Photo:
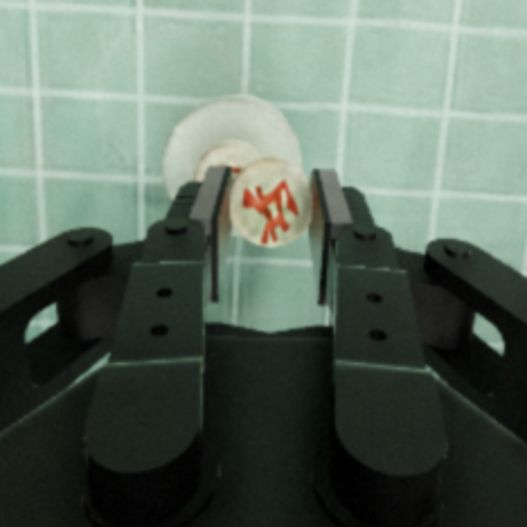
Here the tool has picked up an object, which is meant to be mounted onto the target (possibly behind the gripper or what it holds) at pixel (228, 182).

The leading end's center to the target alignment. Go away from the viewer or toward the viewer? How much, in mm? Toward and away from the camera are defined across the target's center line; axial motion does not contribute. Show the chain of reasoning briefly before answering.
Leading end at (271, 196), target at (228, 182)
Gap along the axis ≈ 28.0 mm
Pushed straight on, it lands at (273, 173)
Its miss has a component of 19.1 px toward the viewer
Scale that way ≈ 2.74 px/mm
Offset = 19.1 / 2.74 = 7.0 mm
Answer: 7.0 mm away
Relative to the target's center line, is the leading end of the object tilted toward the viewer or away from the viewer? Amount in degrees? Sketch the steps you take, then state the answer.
Leading end at (271, 196)
10 mm back along its center line: (271, 206)
If it were straight, that would be at (270, 207)
The difference has a component of 1.2 px toward the viewer
At about 3.39 px/mm, that's 1.2 / 3.39 = 0.4 mm
Its rear end leans asin(0.4 / 10) = 2° that way, so its leading end points away from the viewer
Answer: 2° away
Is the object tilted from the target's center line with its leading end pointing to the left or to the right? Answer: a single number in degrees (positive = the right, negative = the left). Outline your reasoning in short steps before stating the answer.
Leading end at (271, 196)
10 mm back along its center line: (271, 206)
If it were straight, that would be at (270, 207)
The difference has a component of 0.5 px to the right
At about 3.53 px/mm, that's 0.5 / 3.53 = 0.1 mm
Its rear end leans asin(0.1 / 10) = 1° that way, so its leading end points to the left
Answer: -1
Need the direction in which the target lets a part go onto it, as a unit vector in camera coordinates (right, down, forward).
[0.00, -0.19, 0.98]
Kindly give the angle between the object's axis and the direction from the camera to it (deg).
15
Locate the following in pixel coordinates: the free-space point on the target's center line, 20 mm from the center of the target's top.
(221, 199)
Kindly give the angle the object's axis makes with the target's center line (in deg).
2
